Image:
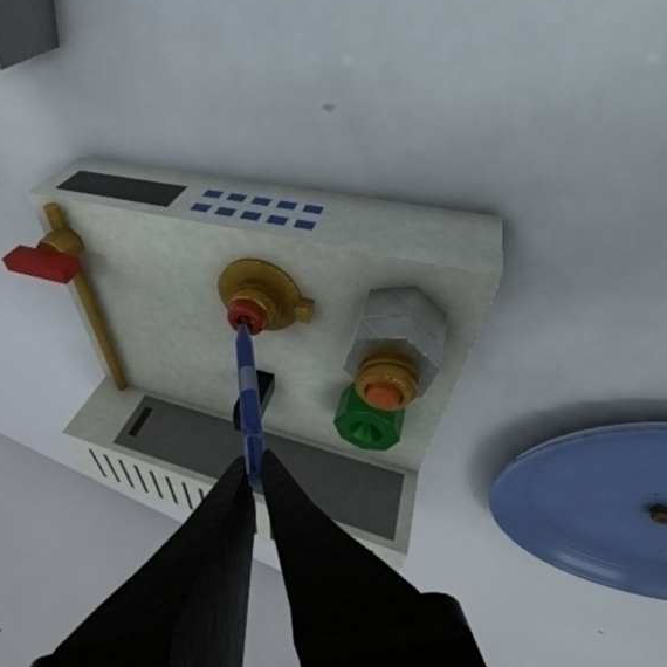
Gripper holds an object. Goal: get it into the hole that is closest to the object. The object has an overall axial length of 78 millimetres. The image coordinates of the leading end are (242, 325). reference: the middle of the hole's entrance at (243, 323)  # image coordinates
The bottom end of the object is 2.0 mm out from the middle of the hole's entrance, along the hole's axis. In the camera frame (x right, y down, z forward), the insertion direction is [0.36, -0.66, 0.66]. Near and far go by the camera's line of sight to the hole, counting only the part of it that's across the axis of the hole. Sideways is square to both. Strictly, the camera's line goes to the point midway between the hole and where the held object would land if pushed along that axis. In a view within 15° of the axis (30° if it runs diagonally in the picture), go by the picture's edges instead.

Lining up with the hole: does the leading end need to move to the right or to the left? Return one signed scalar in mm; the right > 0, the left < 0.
-0.1
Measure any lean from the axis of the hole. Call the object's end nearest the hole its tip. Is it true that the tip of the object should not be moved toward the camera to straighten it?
No
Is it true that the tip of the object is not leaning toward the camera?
Yes
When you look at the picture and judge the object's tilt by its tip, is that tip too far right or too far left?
The tip is too far left.
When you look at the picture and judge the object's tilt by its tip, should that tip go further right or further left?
The tip should go further right.
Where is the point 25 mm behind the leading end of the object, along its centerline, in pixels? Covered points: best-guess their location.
(246, 366)
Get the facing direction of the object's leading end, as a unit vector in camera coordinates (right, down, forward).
[-0.09, -0.67, 0.73]
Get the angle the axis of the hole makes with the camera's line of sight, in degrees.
49.4
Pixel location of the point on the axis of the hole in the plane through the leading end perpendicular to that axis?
(241, 326)
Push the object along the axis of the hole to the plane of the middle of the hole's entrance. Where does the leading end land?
(244, 322)
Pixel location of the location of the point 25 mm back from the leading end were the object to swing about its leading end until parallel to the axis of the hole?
(220, 364)
